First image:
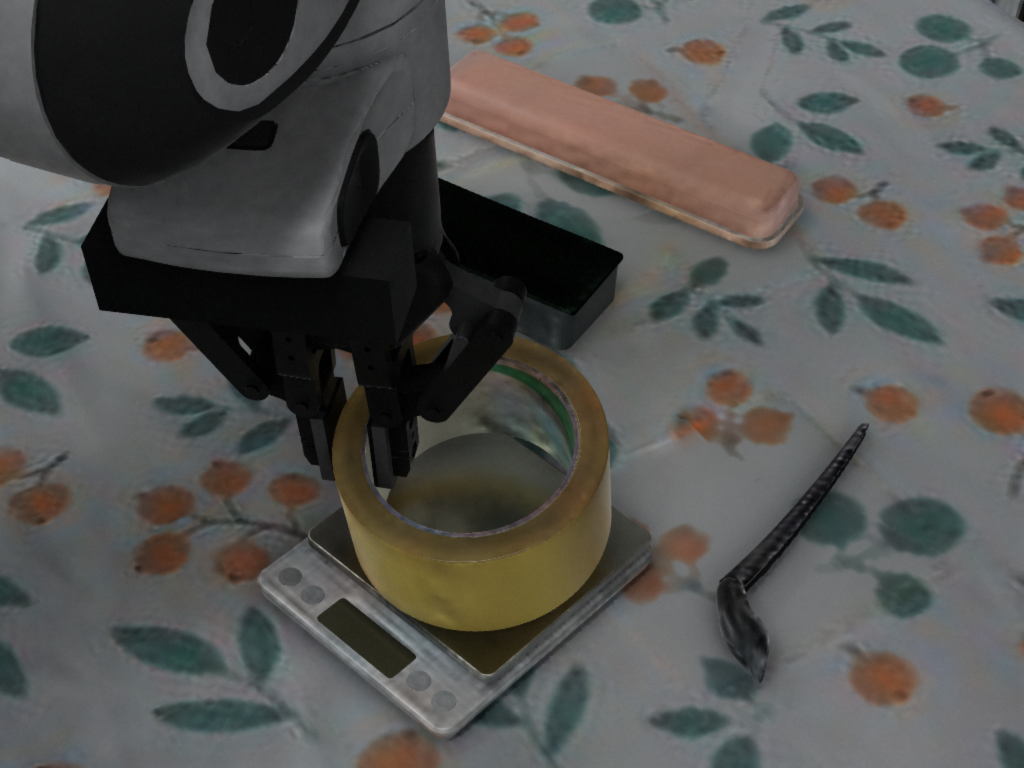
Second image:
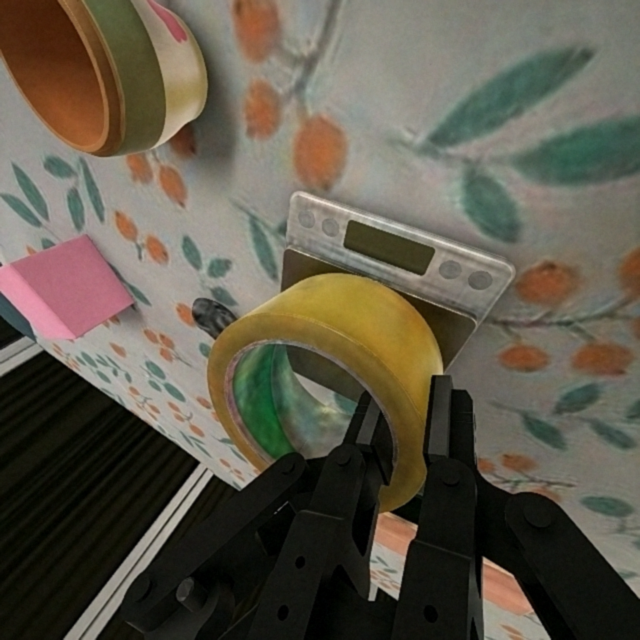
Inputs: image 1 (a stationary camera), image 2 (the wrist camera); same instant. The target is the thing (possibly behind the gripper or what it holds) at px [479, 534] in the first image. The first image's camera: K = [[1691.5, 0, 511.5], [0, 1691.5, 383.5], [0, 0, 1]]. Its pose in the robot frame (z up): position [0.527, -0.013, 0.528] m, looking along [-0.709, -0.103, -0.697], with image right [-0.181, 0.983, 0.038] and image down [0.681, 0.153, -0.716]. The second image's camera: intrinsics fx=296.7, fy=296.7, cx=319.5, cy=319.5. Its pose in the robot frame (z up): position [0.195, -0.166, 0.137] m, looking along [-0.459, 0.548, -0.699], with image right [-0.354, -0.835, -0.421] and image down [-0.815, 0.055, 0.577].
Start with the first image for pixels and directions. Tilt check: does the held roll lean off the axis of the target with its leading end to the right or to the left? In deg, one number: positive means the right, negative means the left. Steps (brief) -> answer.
Leading end at (481, 515)
50 mm back along its center line: (470, 445)
If it were straight, that would be at (484, 426)
The difference has a component of 13.5 px to the left
At about 2.71 px/mm, that's 13.5 / 2.71 = 5.0 mm
Its back end leans asin(5.0 / 50) = 6° that way, so its leading end points to the right
=> +6

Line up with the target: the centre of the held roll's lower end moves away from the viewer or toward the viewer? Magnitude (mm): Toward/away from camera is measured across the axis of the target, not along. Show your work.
The first image: leading end at (481, 515), target at (479, 534)
The second image: leading end at (345, 361), target at (352, 347)
Let g be the gap along the axis, d the offset away from the first image's camera, and s the offset to the right in the first image
s ≈ 0.2 mm
In the first image it looks 7.7 mm out along the axis: 0.65 g + 0.76 d = 7.7
In the second image it looks 0.2 mm across the axis (right is positive): 0.75 d - 0.66 s = 0.2
Solving: g = 11.3 mm, d = 0.4 mm
=> toward, 0.4 mm

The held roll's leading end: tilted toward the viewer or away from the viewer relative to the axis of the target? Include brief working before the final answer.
If it were straight, the held roll would be seen about 41° from end-on
It's seen about 31° from end-on
Its back end leans 41 - 31 = 10° toward the viewer, so its leading end points away from the viewer
=> away

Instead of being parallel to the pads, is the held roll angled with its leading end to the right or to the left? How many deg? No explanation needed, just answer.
0 degrees
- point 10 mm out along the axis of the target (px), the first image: (480, 518)
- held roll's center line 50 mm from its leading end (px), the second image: (303, 421)
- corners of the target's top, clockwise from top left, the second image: (282, 243), (483, 321), (405, 427), (274, 363)
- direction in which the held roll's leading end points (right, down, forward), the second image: [0.42, -0.40, 0.81]
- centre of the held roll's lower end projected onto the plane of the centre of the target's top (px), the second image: (352, 348)
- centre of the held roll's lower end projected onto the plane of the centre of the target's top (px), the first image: (480, 533)

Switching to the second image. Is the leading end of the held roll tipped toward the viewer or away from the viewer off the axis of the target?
away
